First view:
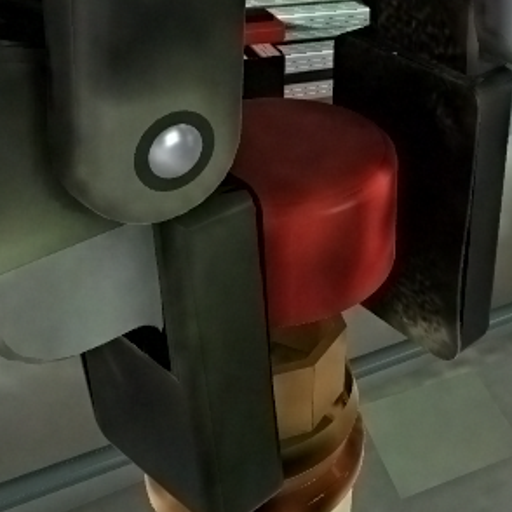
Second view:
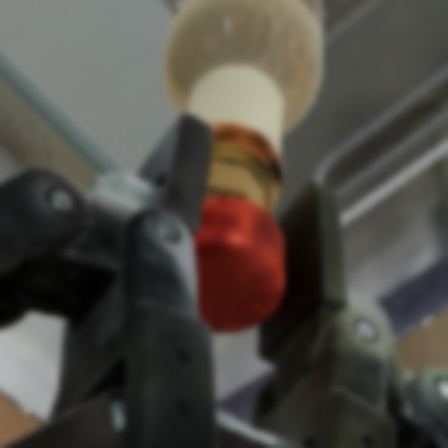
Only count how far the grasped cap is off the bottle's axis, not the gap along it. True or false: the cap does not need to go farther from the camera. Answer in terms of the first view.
False

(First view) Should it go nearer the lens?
No

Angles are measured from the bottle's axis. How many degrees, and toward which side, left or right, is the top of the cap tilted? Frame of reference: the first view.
2.2 degrees, left

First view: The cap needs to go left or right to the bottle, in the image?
Left
